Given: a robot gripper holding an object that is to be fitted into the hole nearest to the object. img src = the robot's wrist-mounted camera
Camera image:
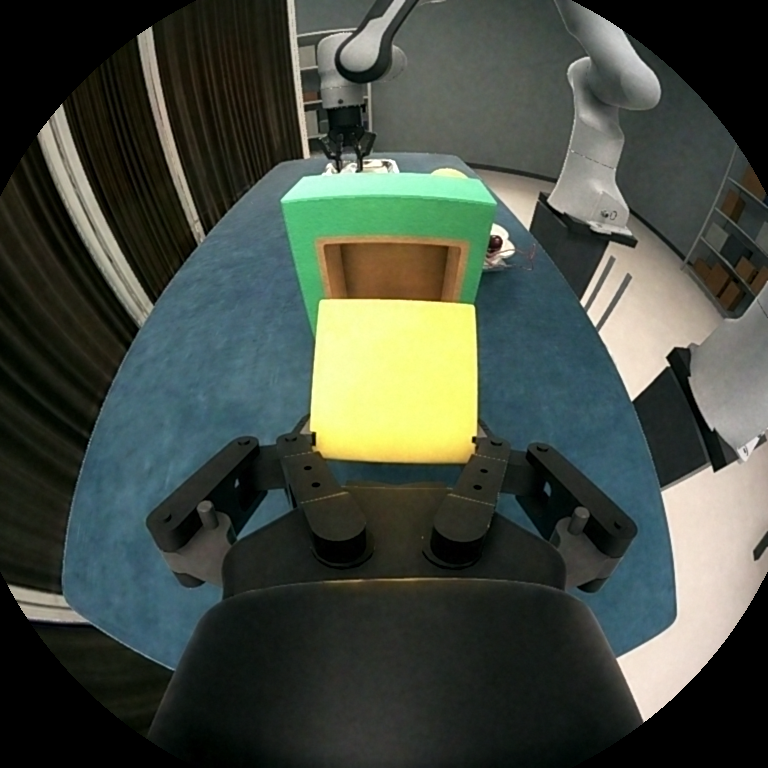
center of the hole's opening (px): (391, 297)
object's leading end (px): (395, 326)
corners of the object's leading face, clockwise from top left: (319, 298), (475, 303), (445, 347), (341, 344)
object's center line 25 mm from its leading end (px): (394, 371)
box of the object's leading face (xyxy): [319, 298, 475, 347]
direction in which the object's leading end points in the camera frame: [0.03, -0.99, 0.16]
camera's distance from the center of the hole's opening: 17.3 cm
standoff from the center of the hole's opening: 19 mm
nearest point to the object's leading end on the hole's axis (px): (390, 318)
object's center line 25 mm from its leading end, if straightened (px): (393, 362)
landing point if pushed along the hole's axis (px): (396, 304)
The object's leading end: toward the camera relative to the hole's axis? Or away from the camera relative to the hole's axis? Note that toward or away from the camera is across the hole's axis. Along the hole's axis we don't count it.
away
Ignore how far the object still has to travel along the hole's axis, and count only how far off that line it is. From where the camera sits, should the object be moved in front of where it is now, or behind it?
in front
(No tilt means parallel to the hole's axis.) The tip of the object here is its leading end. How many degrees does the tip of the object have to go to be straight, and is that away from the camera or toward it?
24.9°, away from the camera
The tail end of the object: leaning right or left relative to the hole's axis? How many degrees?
1.4 deg right
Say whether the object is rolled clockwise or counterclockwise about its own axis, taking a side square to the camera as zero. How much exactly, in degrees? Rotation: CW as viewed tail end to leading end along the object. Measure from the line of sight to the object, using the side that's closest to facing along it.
1.3 deg clockwise
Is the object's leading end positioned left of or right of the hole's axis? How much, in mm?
3 mm right
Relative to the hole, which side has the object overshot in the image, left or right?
Right
